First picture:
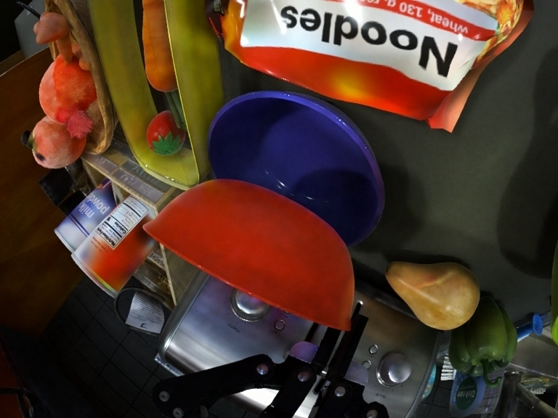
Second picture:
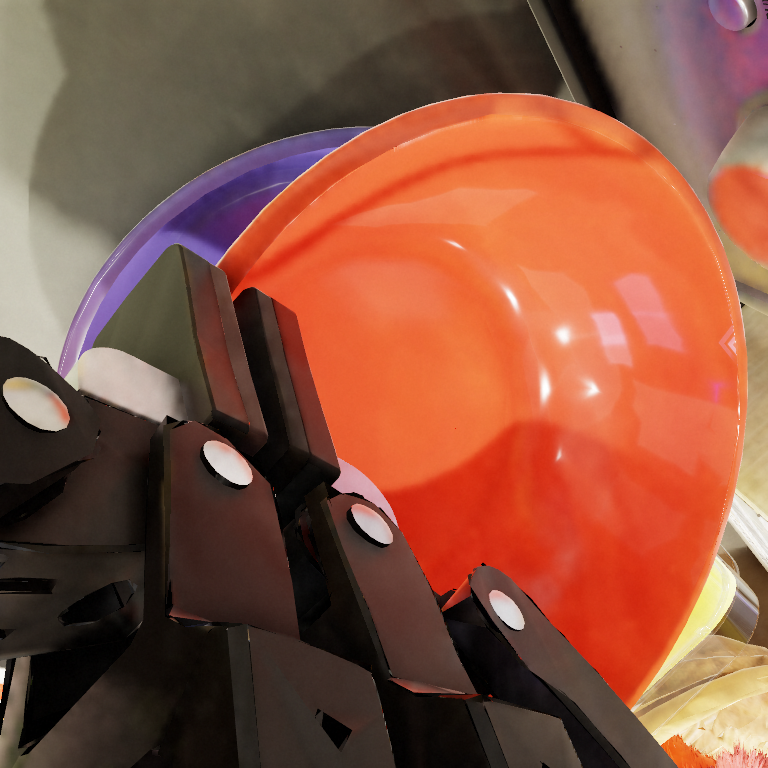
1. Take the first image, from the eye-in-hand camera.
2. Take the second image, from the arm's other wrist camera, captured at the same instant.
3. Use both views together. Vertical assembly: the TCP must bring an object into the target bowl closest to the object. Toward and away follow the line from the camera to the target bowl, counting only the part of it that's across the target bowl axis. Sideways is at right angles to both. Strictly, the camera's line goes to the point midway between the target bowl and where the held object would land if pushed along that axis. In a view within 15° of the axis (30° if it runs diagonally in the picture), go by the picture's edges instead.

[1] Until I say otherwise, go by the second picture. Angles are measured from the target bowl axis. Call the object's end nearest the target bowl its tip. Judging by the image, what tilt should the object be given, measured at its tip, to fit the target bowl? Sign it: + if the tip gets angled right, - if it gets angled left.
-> 19°
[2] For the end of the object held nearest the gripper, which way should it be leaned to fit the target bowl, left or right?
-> left
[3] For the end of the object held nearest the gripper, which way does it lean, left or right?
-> right
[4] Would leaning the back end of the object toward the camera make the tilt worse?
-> Yes
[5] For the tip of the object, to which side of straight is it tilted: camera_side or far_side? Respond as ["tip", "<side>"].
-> ["tip", "far_side"]
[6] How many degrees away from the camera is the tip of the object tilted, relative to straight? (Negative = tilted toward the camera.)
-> 8°
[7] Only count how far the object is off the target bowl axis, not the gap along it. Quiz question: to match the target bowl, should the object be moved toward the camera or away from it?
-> Away from it
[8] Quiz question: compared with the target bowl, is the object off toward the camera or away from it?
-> Toward it
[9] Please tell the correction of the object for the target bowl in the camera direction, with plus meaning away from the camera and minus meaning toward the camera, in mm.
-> +8.1 mm
